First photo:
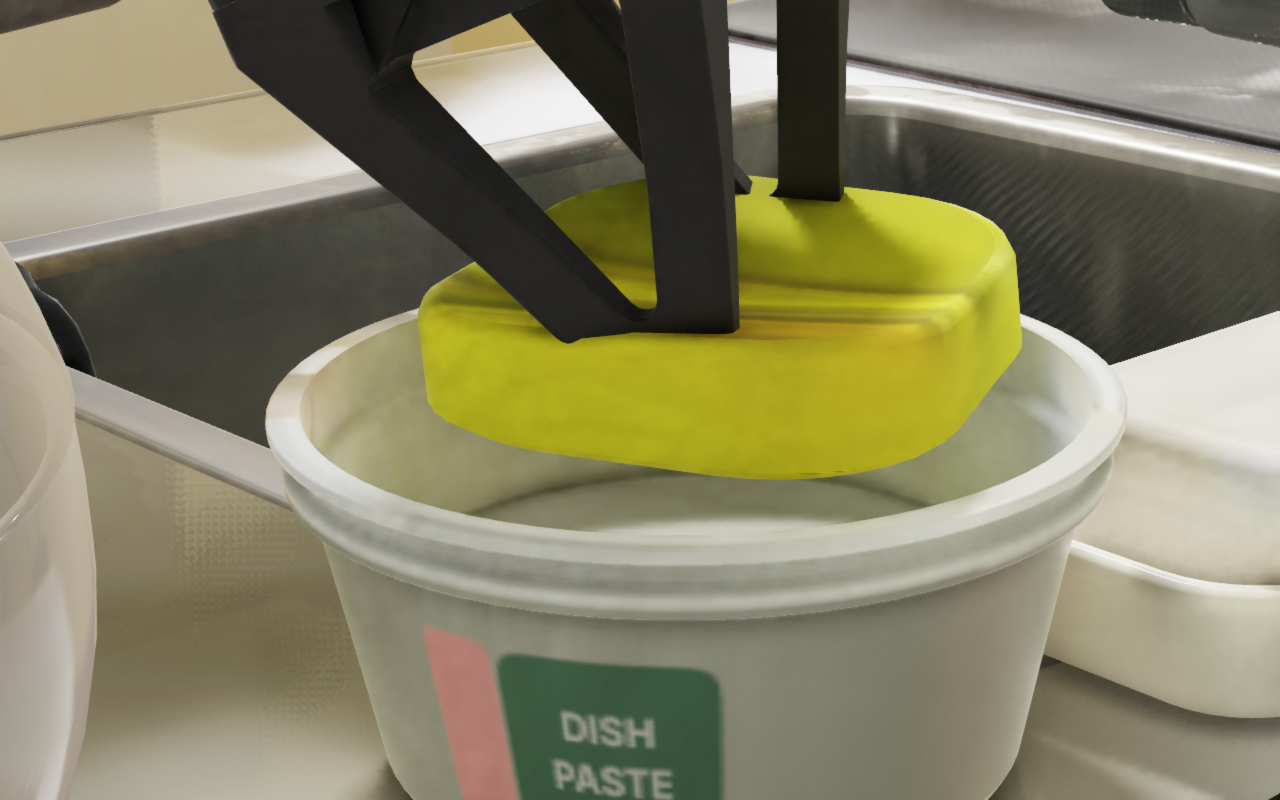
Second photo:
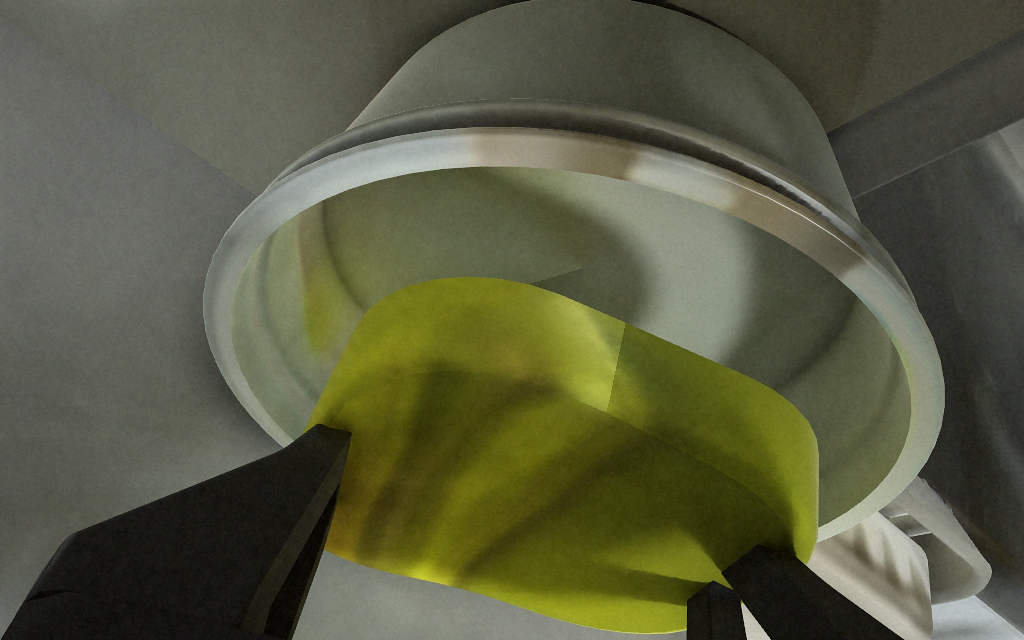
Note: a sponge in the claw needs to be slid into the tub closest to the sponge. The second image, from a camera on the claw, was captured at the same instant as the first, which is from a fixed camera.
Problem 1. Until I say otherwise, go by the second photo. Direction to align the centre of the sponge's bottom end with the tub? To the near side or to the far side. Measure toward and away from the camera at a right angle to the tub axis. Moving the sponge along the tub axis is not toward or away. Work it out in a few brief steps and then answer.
The second photo: leading end at [548, 439], tub at [556, 412]
The first photo: leading end at [736, 379], tub at [696, 392]
Let g be the gap along the axis, d the offset away from the second photo's camera, and s the offset to the right in the second photo
s ≈ -0.8 mm
In the second photo it looks 5.3 mm out along the axis: 0.85 g + 0.53 d = 5.3
In the first photo it looks 6.1 mm across the axis (right is positive): 1.0 d + 0.06 s = 6.1
Solving: g = 2.4 mm, d = 6.1 mm
Answer: Near side
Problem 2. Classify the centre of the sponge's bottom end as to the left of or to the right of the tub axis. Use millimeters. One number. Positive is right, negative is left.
-0.8
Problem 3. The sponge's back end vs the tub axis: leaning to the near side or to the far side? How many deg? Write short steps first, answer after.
If it were straight, the sponge would be seen about 60° from end-on
It's seen about 58° from end-on
Its back end leans 60 - 58 = 2° to the near side, so its leading end points to the far side
Answer: 2 deg to the near side
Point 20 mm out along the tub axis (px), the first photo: [696, 264]
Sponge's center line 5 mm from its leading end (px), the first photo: [736, 347]
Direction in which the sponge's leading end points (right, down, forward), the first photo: [0.03, 0.94, 0.33]
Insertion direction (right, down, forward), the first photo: [0.01, 0.95, 0.32]
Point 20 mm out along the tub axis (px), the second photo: [541, 512]
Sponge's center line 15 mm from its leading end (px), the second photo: [536, 512]
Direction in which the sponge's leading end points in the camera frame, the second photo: [0.17, -0.77, 0.62]
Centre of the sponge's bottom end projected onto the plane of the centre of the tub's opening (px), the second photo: [549, 428]
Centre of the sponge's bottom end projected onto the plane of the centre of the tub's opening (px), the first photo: [736, 394]
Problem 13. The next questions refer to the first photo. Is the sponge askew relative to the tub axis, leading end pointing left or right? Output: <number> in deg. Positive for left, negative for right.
-1
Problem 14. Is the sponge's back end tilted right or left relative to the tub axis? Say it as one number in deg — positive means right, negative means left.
-1
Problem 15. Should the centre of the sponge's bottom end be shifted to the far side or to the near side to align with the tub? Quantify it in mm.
1.1 mm to the far side
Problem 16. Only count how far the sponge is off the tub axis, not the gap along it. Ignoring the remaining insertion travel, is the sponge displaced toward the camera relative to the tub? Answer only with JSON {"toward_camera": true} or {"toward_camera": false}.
{"toward_camera": true}
